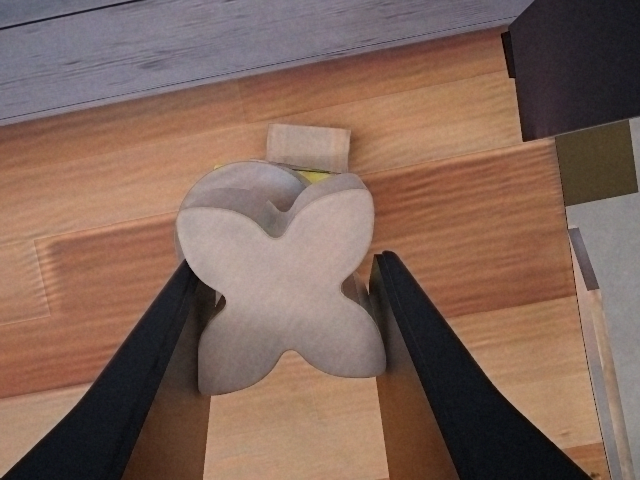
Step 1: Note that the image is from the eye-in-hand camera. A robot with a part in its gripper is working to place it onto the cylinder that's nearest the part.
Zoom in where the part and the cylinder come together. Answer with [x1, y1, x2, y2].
[100, 40, 480, 420]
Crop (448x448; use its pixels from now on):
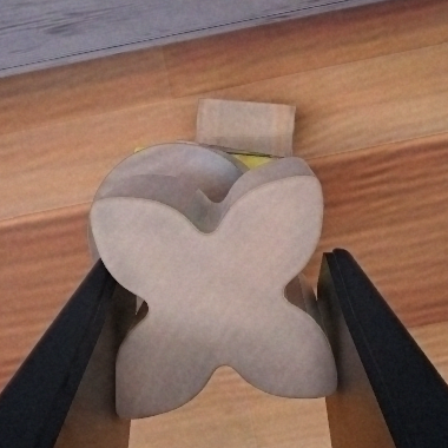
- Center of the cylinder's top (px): [175, 232]
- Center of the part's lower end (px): [223, 255]
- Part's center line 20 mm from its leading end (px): [217, 291]
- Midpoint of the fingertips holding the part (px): [217, 269]
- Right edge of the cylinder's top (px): [266, 233]
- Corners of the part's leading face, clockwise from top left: [119, 176], [306, 154], [325, 332], [144, 352]
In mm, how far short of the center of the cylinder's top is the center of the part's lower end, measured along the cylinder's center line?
Hard to tell from nearly end-on: about 17 to 31 mm. A side view would help.
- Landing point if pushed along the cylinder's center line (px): [234, 242]
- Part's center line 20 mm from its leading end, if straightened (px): [207, 275]
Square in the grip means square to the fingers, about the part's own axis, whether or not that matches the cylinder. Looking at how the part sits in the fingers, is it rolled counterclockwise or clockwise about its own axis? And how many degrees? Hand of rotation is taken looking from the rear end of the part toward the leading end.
Counterclockwise, 5 degrees
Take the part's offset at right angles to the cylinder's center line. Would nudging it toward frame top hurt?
No
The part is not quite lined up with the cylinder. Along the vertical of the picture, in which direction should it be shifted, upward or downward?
Upward
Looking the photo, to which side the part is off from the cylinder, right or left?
Right
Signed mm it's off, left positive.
-9 mm
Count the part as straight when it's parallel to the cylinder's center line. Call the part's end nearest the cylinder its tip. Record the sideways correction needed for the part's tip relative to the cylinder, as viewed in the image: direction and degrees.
Right, 3°
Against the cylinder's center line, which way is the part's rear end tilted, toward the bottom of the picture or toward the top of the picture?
Down
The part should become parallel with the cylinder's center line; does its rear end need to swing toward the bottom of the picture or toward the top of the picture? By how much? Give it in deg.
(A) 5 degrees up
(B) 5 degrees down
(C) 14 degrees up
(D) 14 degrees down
A
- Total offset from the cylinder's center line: 9 mm
